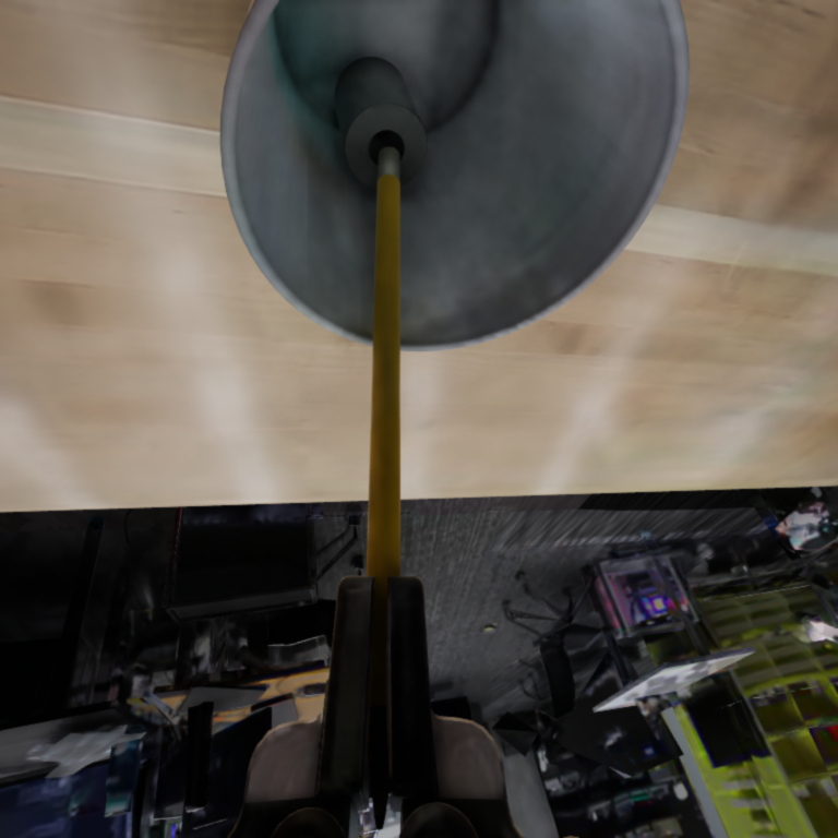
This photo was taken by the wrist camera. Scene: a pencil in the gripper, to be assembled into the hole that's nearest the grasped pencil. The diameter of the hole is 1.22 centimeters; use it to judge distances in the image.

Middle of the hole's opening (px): (386, 149)
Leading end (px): (389, 152)
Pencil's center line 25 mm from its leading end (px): (388, 206)
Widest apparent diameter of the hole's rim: 38 px
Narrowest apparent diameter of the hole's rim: 36 px
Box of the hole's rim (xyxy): [368, 130, 404, 167]
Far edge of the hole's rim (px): (391, 166)
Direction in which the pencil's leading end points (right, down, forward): [-0.02, -0.89, 0.45]
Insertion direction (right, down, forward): [-0.18, -0.77, 0.61]
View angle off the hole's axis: 25 deg
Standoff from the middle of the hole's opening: 4 mm
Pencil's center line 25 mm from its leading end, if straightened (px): (400, 191)
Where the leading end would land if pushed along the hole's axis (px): (387, 147)
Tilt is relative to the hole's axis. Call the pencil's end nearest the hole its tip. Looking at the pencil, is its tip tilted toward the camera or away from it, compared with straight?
toward
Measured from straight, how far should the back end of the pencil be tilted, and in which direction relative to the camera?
9°, toward the camera
